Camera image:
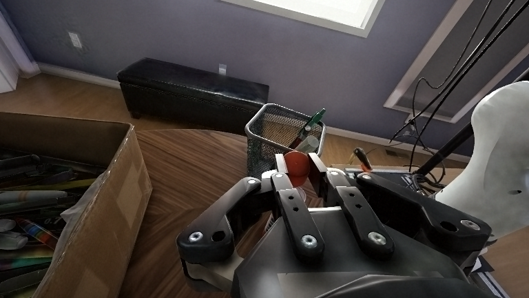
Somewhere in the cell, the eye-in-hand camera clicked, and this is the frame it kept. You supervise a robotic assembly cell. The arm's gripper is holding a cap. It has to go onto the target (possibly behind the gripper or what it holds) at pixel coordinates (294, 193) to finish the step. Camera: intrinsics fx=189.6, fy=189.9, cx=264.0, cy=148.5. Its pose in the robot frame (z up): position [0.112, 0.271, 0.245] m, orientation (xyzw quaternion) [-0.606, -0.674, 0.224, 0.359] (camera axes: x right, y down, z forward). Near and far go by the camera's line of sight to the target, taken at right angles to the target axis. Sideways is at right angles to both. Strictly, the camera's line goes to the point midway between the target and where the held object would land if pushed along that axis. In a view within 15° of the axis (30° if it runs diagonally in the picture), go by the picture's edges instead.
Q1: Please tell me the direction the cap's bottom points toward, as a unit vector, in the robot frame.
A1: [-0.24, 0.20, -0.95]
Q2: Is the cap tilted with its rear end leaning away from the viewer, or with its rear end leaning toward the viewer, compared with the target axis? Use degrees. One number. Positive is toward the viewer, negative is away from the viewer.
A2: 18
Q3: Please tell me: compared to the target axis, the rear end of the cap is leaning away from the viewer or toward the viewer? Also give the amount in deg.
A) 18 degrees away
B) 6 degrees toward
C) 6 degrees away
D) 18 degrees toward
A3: D
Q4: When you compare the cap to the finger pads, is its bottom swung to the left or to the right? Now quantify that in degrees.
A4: left, 1 degree
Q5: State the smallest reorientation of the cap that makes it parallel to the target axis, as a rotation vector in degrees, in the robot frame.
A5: [-12, -14, 0]
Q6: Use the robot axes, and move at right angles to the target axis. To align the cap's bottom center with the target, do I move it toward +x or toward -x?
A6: +x
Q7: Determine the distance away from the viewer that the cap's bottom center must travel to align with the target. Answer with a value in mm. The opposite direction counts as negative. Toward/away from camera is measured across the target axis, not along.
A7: -4.1
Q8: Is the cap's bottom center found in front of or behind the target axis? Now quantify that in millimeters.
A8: behind, 4.1 mm
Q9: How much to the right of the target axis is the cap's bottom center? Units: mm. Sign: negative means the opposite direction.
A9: -9.6
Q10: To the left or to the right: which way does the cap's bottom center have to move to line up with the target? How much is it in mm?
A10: right, 9.6 mm
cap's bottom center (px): (293, 174)
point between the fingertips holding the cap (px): (294, 163)
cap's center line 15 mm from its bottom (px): (295, 166)
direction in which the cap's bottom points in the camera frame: [0.00, 0.57, 0.82]
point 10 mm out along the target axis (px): (298, 187)
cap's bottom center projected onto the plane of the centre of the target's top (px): (287, 186)
